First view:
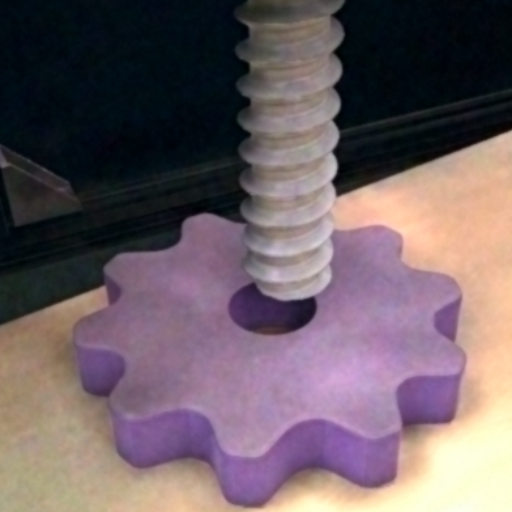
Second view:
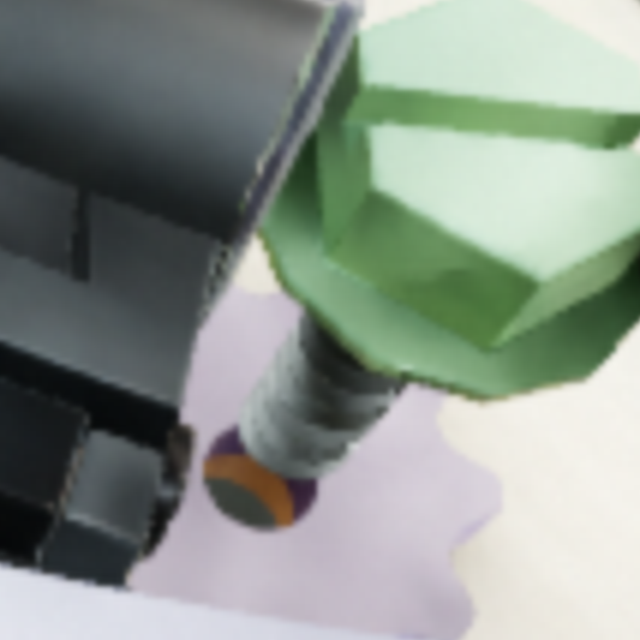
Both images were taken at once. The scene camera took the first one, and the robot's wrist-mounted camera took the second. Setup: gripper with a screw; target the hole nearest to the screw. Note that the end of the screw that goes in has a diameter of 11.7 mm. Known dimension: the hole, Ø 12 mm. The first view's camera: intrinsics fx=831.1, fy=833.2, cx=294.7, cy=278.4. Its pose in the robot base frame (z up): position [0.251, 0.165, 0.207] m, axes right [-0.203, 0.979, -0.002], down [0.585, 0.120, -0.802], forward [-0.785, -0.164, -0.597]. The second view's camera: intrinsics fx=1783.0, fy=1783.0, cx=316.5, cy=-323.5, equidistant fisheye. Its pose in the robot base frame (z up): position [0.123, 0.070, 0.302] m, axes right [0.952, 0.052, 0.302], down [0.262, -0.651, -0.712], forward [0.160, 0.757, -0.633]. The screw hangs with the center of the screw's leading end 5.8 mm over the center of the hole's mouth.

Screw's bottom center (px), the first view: (290, 277)
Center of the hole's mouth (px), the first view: (272, 305)
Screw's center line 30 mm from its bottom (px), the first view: (293, 55)
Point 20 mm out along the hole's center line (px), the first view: (269, 176)
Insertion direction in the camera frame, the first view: [0.00, 0.80, 0.60]
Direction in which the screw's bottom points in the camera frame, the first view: [-0.01, 0.80, 0.60]
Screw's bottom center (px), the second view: (286, 432)
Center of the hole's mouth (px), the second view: (261, 476)
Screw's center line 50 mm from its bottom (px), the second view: (471, 174)
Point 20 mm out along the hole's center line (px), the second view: (321, 398)
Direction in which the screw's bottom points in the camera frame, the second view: [-0.30, 0.72, 0.62]
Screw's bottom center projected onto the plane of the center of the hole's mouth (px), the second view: (270, 453)
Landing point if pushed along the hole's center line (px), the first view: (290, 311)
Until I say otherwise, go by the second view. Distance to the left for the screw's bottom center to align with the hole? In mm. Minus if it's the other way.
+0.9
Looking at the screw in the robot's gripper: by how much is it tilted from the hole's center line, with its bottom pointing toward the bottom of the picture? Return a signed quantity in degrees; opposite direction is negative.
+1
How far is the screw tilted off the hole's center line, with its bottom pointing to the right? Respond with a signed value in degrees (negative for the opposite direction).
0
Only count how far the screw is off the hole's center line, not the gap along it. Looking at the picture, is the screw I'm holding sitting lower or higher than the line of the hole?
higher
